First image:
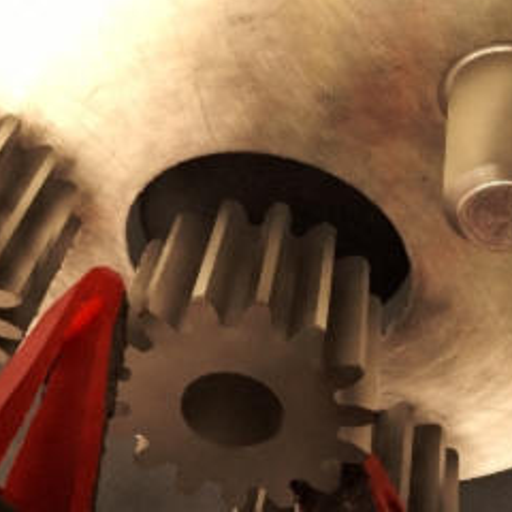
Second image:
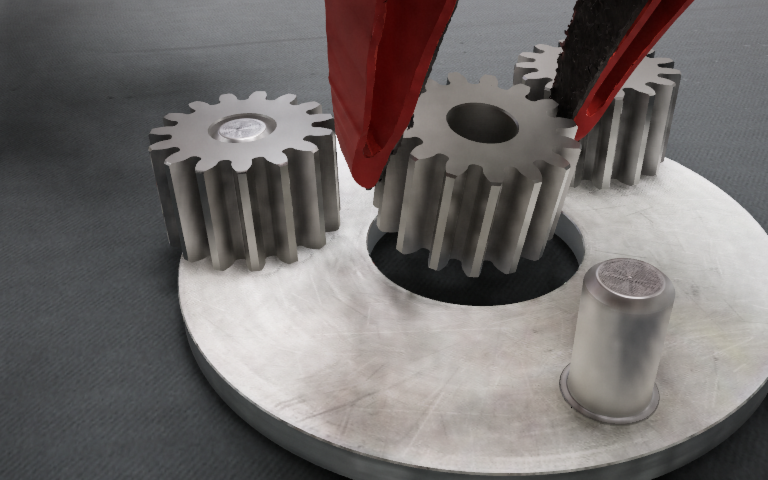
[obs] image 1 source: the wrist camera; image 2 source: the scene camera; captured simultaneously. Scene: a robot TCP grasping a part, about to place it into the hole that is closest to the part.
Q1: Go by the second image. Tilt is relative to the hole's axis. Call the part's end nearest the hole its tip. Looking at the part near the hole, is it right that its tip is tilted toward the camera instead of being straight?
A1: No
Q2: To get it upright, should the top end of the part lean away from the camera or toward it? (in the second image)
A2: away
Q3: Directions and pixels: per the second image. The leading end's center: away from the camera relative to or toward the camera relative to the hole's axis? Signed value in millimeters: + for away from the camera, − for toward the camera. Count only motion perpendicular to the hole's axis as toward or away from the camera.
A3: 1
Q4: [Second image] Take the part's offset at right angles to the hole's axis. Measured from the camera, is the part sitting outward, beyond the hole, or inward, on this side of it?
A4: Outward
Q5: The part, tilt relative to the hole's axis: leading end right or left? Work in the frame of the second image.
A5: left
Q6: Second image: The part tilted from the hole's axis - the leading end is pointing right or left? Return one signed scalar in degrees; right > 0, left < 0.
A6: -8
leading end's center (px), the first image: (256, 301)
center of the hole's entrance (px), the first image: (264, 265)
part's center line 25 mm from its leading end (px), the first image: (232, 409)
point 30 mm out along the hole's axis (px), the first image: (224, 411)
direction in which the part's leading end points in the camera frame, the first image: [0.16, -0.46, 0.87]
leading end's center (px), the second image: (462, 214)
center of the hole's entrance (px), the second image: (474, 238)
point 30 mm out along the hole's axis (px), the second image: (479, 121)
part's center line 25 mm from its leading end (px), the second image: (482, 124)
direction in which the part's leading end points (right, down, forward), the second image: [-0.09, 0.74, 0.66]
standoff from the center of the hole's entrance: 5 mm
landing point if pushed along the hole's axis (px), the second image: (462, 234)
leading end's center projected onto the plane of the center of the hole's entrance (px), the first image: (262, 278)
